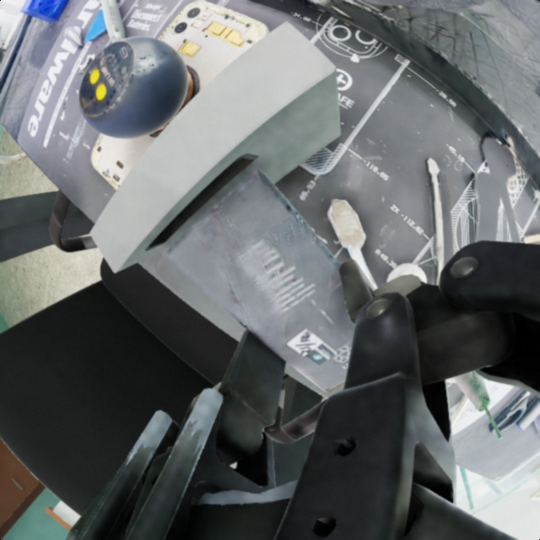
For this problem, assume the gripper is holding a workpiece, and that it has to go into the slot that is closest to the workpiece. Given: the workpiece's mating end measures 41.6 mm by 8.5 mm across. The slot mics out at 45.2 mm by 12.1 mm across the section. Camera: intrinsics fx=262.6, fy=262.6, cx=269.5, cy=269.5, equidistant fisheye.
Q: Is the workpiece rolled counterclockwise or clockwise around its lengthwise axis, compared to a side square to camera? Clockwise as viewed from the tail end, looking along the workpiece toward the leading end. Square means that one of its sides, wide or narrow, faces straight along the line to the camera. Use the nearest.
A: Counterclockwise

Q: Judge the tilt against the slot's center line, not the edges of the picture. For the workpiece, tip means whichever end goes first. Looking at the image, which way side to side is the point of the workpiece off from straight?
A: Left

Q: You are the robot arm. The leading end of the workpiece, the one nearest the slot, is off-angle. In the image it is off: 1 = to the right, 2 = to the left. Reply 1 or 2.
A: 2

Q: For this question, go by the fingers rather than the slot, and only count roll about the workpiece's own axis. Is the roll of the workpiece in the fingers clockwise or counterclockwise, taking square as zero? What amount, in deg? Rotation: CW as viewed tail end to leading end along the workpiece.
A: Clockwise, 7 degrees

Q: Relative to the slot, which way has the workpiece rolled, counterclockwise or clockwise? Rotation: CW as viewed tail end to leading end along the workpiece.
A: Clockwise

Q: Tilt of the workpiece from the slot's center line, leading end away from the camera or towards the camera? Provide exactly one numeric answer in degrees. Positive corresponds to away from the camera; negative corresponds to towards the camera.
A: -12

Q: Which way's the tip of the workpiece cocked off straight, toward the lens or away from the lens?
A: Toward
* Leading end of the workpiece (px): [207, 210]
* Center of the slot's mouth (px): [194, 205]
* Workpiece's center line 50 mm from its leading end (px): [304, 311]
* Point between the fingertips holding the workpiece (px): [310, 314]
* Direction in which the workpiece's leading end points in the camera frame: [-0.65, -0.68, -0.33]
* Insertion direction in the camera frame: [-0.59, -0.80, -0.12]
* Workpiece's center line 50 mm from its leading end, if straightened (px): [299, 333]
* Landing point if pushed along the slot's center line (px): [201, 201]
